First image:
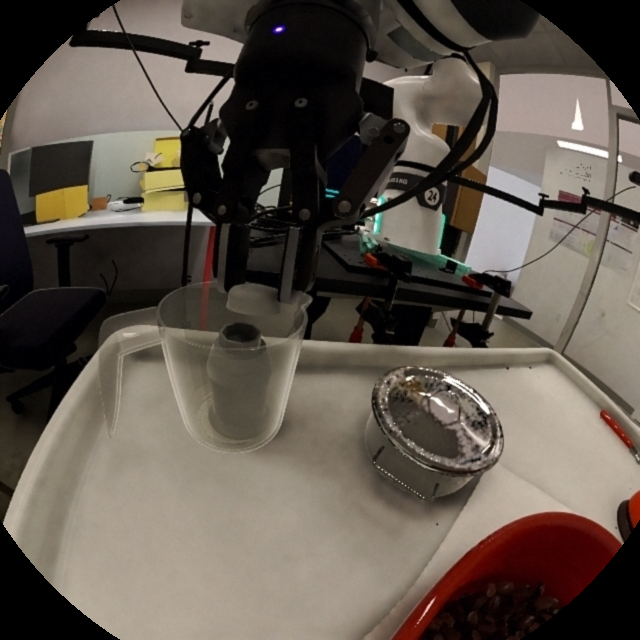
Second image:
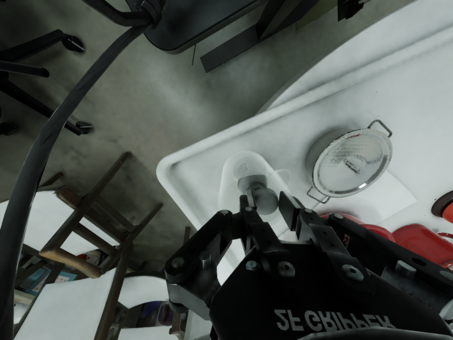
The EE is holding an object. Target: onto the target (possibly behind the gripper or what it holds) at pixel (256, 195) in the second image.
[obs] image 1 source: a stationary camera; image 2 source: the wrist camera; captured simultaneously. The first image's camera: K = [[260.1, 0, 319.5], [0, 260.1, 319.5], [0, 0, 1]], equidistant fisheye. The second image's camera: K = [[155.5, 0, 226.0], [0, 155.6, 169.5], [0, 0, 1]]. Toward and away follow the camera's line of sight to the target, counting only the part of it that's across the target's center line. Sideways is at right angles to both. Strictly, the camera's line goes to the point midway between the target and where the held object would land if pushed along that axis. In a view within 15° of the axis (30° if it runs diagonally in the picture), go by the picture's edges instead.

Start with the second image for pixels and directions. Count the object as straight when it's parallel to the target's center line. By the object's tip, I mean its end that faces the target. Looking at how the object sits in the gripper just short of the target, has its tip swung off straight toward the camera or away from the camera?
Its tip has swung 11° away from the camera.
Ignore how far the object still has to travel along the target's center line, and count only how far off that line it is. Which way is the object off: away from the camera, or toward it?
toward
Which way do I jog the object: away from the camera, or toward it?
away
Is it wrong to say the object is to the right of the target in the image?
No
